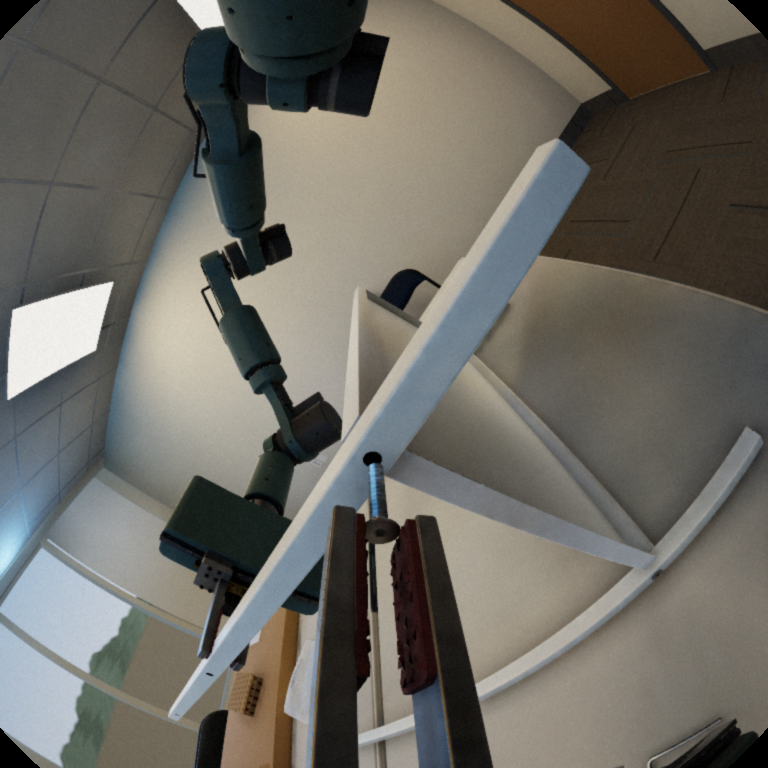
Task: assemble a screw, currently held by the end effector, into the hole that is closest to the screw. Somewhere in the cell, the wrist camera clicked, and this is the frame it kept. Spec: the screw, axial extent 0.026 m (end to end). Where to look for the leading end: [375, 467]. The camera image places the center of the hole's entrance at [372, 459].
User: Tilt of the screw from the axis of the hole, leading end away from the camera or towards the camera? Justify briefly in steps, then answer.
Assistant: Leading end at [375, 467]
20 mm back along its center line: [378, 516]
If it were straight, that would be at [379, 510]
The difference has a component of 5.7 px away from the camera
At about 2.78 px/mm, that's 5.7 / 2.78 = 2.1 mm
Its rear end leans asin(2.1 / 20) = 6° that way, so its leading end points towards the camera
Final answer: Towards
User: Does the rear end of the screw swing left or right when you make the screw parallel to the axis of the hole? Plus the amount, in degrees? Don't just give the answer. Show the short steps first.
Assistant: Leading end at [375, 467]
20 mm back along its center line: [378, 516]
If it were straight, that would be at [379, 510]
The difference has a component of 0.9 px left
At about 3.84 px/mm, that's 0.9 / 3.84 = 0.2 mm
Its rear end leans asin(0.2 / 20) = 1° that way, so its leading end points right
Final answer: Right, 1°
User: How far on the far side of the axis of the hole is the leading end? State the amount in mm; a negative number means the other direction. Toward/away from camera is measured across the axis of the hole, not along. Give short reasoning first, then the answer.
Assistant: Leading end at [375, 467], hole at [372, 459]
Gap along the axis ≈ 8.7 mm
Pushed straight in, it lands at [374, 452]
Its miss has a component of 6.6 px towards the camera
Scale that way ≈ 2.54 px/mm
Offset = 6.6 / 2.54 = 2.6 mm
Final answer: -2.6
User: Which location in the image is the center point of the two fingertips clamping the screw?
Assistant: [378, 534]
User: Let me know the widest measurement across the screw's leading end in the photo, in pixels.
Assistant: 16 px
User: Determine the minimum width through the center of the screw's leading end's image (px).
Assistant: 12 px
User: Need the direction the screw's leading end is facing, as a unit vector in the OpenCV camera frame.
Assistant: [-0.06, -0.46, 0.89]
